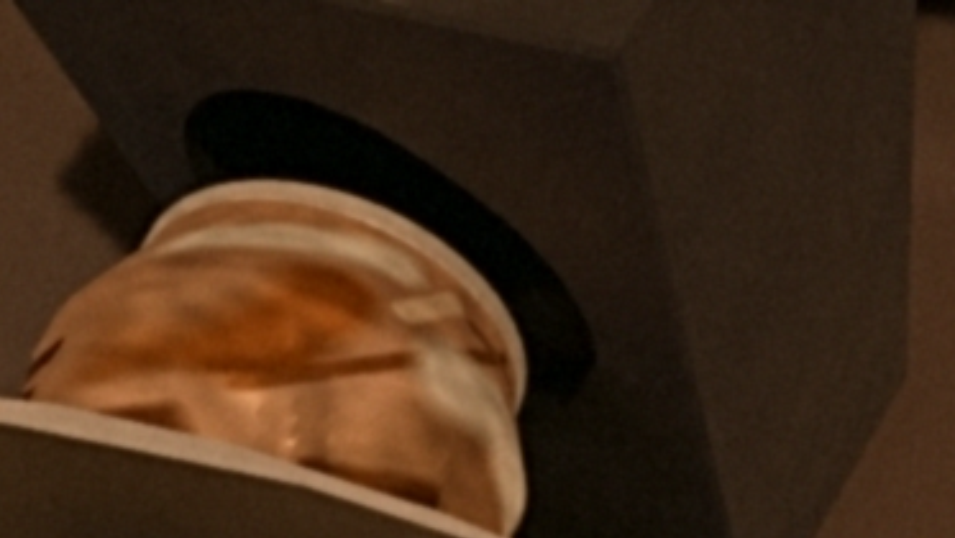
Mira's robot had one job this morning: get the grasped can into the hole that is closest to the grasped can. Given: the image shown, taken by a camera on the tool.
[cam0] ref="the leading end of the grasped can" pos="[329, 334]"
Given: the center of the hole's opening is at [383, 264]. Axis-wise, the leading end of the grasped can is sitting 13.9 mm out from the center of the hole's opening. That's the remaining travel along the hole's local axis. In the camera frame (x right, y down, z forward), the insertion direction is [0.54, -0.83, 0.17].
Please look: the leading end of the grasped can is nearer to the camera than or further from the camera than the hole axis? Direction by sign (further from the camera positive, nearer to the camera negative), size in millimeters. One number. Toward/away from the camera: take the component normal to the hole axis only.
-3.2

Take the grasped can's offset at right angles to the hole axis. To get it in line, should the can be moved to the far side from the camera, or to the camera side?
To the far side from the camera, 3.2 mm.

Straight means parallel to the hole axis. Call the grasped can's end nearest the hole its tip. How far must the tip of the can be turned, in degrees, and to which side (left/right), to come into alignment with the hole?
8 degrees, right

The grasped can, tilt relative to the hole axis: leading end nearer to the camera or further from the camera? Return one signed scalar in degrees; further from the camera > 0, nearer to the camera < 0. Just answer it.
19

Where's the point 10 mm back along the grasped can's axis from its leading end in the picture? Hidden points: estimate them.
[304, 391]

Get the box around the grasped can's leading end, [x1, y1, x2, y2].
[142, 176, 526, 459]

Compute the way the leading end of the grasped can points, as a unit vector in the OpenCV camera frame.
[0.34, -0.82, 0.46]

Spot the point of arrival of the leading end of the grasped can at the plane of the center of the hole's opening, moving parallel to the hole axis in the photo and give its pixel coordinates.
[383, 253]

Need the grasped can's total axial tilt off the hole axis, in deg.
20

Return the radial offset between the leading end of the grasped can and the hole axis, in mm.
3.3
